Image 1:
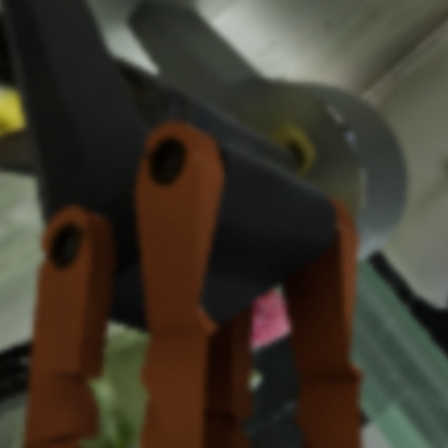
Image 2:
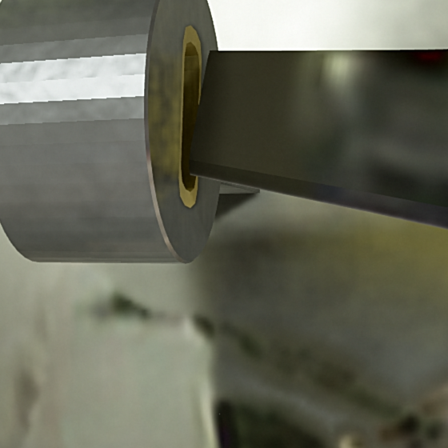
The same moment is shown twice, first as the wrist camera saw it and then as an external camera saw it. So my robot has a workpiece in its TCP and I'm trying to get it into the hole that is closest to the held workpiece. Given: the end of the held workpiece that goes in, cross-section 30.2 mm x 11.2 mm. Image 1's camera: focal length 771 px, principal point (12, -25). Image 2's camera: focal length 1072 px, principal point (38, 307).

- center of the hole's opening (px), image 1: (264, 175)
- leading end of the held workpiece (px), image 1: (259, 176)
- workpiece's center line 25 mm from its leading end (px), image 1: (217, 164)
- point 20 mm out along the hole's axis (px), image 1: (232, 177)
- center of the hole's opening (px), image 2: (190, 117)
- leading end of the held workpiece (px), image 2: (200, 112)
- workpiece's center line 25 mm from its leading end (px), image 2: (319, 124)
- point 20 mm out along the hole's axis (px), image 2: (284, 112)
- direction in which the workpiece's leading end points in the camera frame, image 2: [-0.96, -0.15, 0.25]
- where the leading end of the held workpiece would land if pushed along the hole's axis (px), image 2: (190, 113)
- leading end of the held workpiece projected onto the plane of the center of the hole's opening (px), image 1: (262, 176)

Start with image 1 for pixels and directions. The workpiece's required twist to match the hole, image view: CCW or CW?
CCW

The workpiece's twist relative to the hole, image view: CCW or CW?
CW

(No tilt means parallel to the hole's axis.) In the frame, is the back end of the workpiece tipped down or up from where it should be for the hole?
up

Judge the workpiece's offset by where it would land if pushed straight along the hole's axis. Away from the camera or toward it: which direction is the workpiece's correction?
Toward the camera.

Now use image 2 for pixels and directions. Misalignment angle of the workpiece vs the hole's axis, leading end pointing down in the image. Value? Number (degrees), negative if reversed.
-8

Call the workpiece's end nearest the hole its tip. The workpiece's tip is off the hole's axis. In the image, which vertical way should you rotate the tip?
Down

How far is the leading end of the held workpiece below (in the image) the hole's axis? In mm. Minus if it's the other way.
-0.8

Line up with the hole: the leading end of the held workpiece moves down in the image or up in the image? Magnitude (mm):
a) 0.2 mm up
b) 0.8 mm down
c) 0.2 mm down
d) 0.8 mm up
b
